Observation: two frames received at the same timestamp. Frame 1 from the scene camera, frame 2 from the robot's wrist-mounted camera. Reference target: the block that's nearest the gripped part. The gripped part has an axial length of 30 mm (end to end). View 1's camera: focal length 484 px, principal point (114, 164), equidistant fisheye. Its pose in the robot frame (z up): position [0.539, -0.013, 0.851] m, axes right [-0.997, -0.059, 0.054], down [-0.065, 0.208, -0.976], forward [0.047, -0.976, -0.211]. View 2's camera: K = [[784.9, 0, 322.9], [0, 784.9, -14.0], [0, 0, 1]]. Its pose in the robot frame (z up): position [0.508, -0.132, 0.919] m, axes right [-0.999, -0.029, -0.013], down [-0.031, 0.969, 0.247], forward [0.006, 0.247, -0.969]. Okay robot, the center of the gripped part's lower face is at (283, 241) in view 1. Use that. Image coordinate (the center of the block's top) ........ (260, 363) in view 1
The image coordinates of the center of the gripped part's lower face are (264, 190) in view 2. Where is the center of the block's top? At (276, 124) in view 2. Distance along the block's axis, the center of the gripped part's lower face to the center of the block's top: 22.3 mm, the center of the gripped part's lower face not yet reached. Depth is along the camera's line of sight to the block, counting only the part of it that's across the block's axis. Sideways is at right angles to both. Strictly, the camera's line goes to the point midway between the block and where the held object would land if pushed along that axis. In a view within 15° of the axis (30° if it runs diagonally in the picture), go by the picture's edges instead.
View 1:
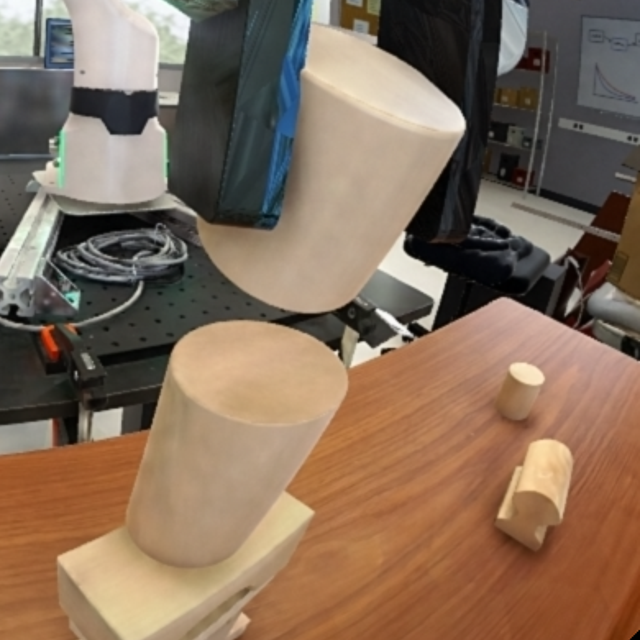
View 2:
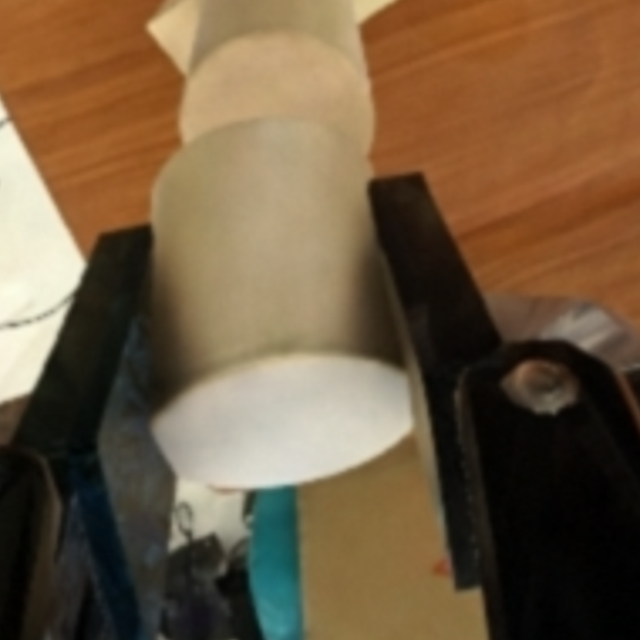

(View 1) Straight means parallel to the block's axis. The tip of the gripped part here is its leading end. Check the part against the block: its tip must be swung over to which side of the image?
Right

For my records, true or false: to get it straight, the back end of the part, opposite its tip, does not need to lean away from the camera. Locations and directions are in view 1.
False

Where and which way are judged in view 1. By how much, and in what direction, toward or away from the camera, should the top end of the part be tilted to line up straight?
19° away from the camera
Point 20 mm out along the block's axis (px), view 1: (282, 256)
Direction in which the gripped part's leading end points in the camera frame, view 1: [-0.19, 0.79, 0.58]
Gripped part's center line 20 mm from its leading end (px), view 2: (278, 335)
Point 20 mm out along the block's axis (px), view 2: (265, 186)
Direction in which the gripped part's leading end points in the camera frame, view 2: [-0.14, -0.61, 0.78]
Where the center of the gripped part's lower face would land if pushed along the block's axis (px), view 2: (276, 120)
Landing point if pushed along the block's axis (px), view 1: (259, 361)

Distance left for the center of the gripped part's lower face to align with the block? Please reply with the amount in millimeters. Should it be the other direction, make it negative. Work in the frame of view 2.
-0.2
